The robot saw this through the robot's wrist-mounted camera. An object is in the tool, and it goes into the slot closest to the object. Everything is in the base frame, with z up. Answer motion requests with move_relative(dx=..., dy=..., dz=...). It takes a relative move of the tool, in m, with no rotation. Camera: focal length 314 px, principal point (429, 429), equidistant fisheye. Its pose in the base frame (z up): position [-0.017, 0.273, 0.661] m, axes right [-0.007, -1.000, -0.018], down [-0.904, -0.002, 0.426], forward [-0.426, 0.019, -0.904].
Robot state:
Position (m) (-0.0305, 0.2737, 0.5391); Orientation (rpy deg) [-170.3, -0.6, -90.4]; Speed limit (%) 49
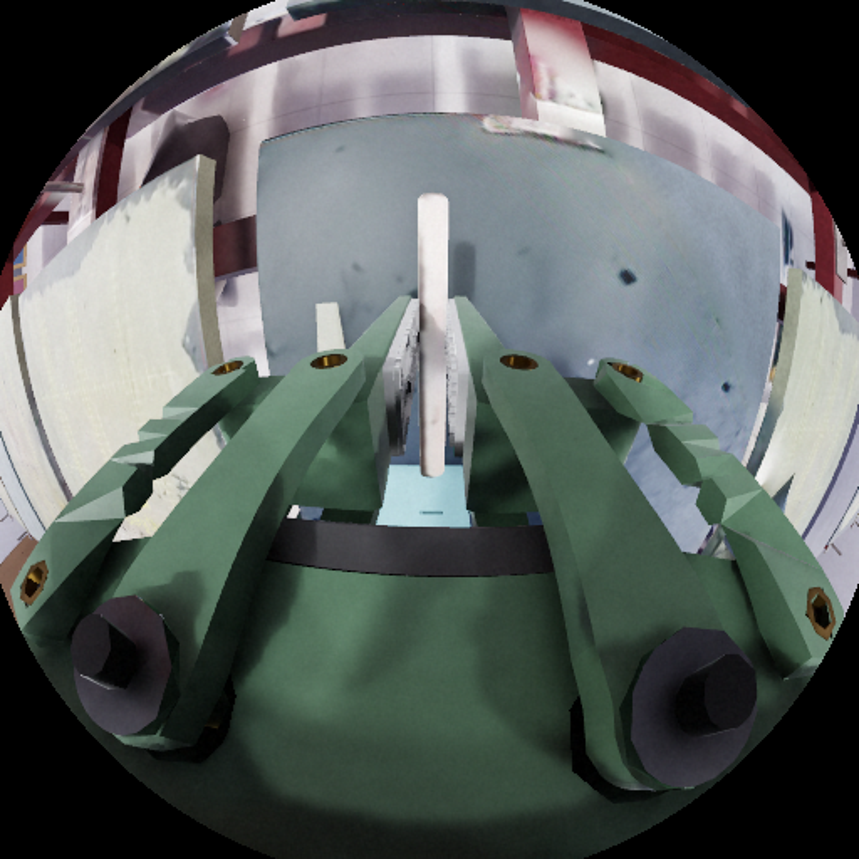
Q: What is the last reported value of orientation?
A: [-170.3, -0.6, -90.4]

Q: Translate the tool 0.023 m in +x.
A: move_relative(dx=0.0230, dy=0.0000, dz=0.0000)
